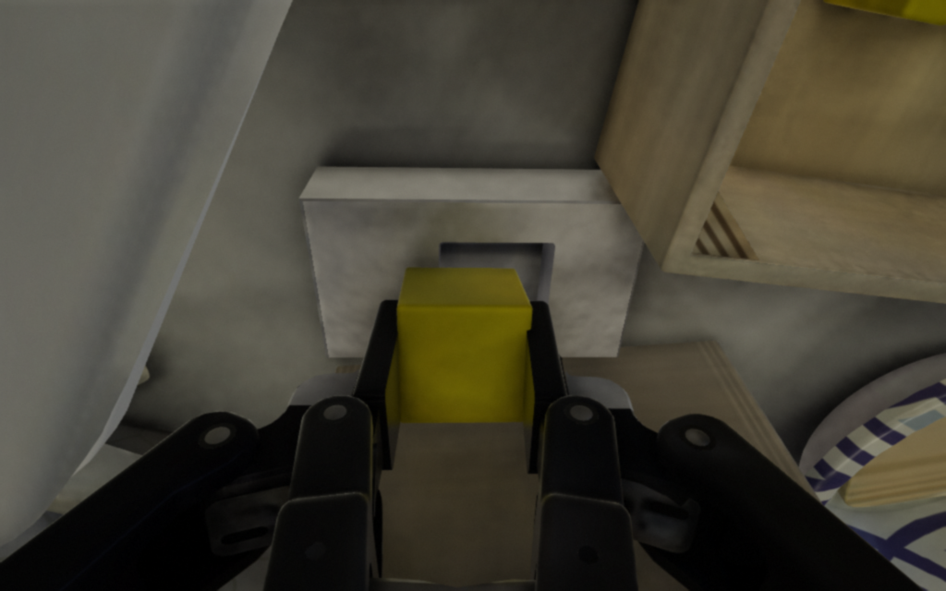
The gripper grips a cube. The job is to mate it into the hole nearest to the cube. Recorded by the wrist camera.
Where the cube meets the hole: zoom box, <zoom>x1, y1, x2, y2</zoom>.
<zoom>330, 130, 620, 420</zoom>
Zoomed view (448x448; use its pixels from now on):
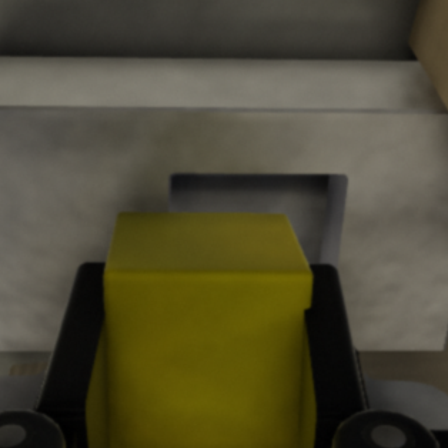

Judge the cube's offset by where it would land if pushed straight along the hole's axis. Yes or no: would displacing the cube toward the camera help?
Yes

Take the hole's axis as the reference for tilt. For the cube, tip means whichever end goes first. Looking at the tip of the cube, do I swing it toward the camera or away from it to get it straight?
Toward

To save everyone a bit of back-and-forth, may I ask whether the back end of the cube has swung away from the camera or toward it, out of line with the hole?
Toward

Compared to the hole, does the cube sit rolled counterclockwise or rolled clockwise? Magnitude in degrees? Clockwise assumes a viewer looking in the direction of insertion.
clockwise, 1°

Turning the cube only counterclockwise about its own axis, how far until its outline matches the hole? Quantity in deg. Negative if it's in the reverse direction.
+1

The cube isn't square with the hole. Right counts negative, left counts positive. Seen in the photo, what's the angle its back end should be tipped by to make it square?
2°

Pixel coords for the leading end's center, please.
[200, 290]

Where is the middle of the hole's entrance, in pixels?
[254, 249]

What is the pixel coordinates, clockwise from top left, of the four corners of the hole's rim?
[168, 173], [348, 174], [331, 316], [170, 316]

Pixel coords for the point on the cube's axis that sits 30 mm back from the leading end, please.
[207, 366]

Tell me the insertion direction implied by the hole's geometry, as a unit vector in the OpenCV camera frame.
[-0.03, -0.56, 0.83]

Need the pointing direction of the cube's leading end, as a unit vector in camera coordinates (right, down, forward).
[-0.06, -0.34, 0.94]

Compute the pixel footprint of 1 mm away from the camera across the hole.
4.5

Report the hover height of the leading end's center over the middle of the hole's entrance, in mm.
6 mm

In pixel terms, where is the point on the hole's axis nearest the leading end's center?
[256, 267]

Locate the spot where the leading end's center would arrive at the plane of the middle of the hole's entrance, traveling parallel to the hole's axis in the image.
[200, 271]
